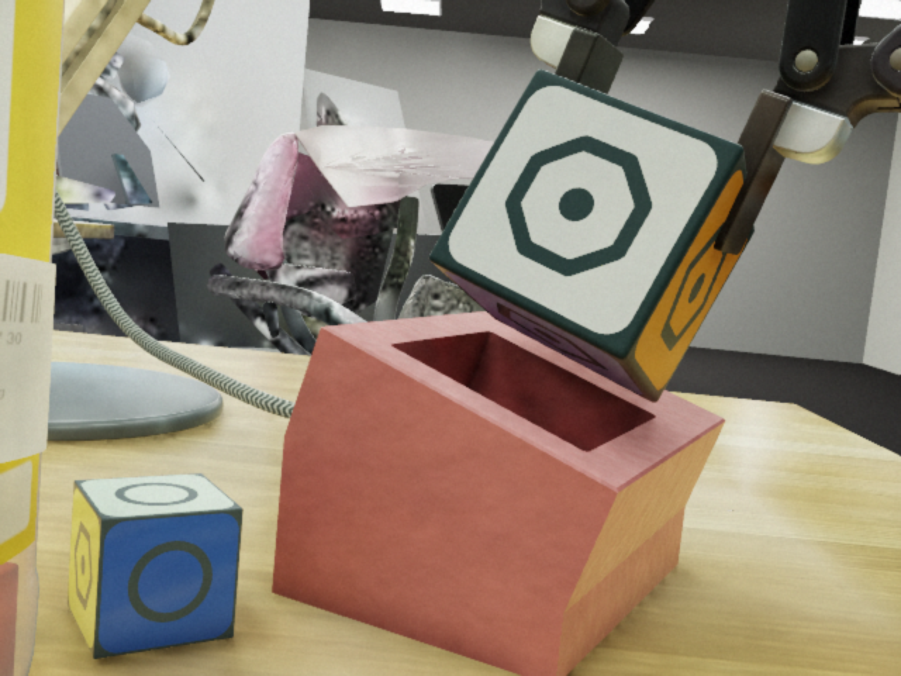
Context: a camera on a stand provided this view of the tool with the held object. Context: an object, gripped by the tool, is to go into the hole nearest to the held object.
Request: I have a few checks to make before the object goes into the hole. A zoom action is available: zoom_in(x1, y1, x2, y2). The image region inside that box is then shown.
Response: zoom_in(270, 110, 740, 580)
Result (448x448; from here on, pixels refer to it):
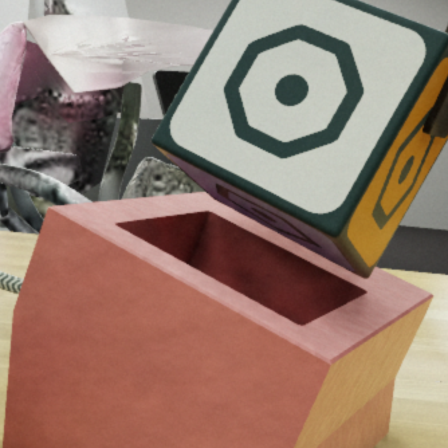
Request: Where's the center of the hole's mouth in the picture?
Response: (248, 259)
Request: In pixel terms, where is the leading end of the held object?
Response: (264, 215)
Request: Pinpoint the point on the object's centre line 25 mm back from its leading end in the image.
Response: (311, 133)
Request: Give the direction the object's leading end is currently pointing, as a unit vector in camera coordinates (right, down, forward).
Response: [-0.50, 0.86, -0.05]
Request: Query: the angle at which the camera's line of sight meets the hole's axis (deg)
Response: 74 degrees
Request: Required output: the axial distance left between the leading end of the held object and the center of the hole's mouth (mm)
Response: 12.9 mm
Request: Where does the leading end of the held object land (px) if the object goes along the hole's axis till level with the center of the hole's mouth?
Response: (246, 258)
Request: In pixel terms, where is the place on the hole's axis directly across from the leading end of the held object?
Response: (265, 216)
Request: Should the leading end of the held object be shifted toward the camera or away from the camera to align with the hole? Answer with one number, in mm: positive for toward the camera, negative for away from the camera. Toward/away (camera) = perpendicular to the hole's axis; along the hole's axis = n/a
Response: 0.2
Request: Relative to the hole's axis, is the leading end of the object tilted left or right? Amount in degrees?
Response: Left, 8 degrees
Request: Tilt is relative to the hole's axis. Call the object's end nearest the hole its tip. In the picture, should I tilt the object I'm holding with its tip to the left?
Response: No
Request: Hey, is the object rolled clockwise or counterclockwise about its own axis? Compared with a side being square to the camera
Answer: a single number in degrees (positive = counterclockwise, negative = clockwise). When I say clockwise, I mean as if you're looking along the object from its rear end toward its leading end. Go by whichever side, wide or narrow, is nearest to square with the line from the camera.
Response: -20
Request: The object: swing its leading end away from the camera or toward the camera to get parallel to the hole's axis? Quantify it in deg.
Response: Away, 19 degrees
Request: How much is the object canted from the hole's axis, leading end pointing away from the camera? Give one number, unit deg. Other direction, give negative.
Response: -19
